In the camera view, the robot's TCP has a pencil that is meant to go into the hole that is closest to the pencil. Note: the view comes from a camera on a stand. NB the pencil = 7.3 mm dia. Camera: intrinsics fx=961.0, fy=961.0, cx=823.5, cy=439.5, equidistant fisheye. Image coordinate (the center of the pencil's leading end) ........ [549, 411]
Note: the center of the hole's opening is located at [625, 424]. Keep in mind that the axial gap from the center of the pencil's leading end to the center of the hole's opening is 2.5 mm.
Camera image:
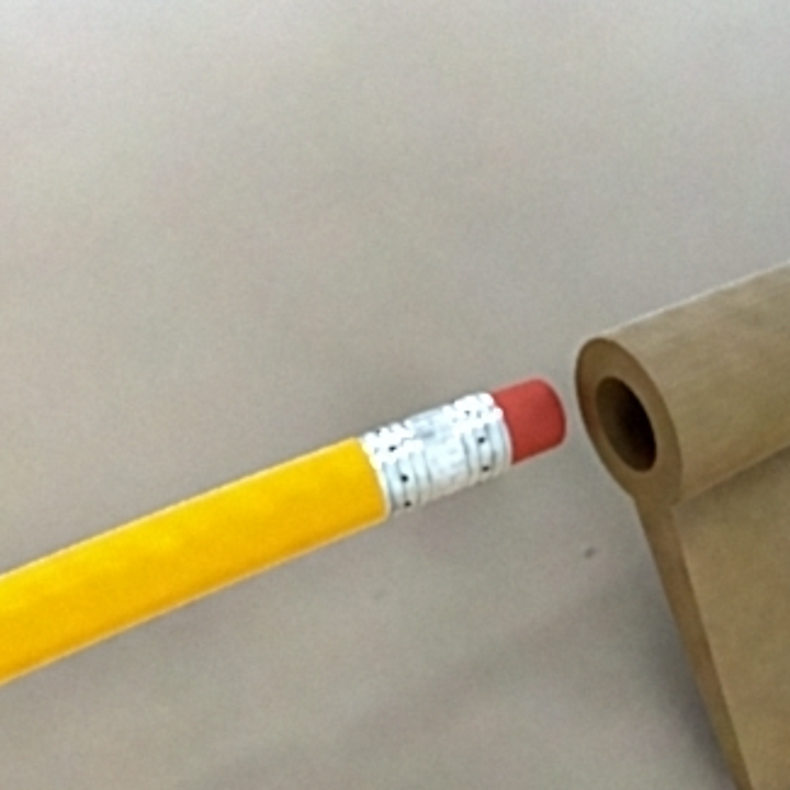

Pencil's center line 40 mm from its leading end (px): [127, 576]
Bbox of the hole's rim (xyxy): [595, 375, 656, 473]
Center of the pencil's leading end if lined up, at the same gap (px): [601, 435]
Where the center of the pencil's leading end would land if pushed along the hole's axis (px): [572, 401]
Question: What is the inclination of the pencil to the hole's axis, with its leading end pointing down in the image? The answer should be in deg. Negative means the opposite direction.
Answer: 3
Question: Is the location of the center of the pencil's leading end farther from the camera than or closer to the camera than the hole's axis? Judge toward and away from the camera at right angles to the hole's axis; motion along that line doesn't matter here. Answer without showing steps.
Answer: Farther
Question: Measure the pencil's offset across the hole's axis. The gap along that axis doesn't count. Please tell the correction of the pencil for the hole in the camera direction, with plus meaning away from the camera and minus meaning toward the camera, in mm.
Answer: -8.0 mm
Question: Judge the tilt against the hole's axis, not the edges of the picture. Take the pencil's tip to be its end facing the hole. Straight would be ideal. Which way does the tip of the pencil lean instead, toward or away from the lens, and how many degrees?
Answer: Away from the lens, 4°
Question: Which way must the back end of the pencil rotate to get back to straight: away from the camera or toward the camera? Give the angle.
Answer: Away from the camera, 4°
